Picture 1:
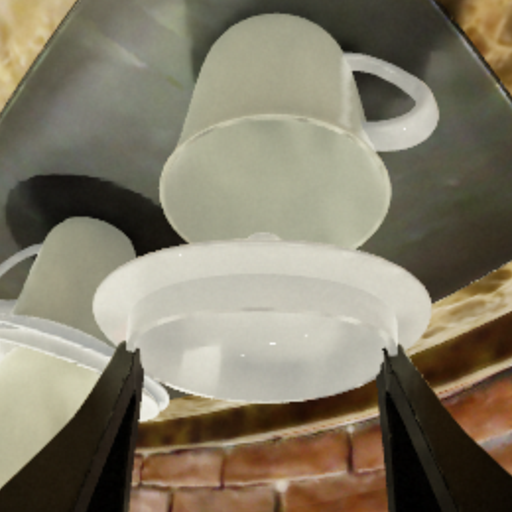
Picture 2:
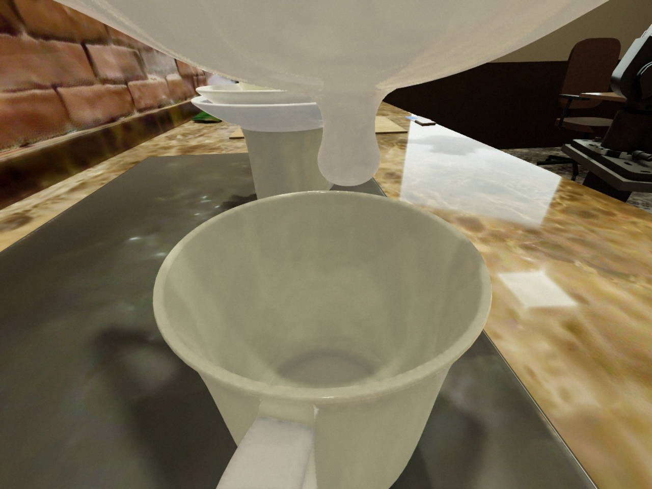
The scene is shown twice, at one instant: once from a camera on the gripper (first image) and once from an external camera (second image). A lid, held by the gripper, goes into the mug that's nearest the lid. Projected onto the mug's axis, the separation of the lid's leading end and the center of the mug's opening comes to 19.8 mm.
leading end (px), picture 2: [348, 182]
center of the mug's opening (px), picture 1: [274, 207]
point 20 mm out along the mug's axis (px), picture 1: [274, 250]

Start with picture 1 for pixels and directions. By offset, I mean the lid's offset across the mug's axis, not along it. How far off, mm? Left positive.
4 mm

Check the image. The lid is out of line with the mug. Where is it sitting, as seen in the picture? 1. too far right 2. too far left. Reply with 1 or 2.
2
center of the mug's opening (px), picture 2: [321, 246]
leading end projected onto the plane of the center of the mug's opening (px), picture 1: [265, 195]
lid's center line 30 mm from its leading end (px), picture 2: [349, 29]
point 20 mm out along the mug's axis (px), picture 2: [319, 180]
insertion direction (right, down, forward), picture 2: [0.02, 0.84, 0.54]
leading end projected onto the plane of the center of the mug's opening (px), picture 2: [346, 249]
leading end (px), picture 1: [263, 238]

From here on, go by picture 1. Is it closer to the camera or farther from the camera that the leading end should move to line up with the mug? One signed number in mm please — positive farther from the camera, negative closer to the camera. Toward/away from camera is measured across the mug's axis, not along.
+6
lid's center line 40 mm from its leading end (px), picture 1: [262, 346]

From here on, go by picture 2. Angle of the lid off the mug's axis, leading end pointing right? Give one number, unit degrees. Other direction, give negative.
+1

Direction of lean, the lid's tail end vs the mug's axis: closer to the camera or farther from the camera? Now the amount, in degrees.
closer, 1°
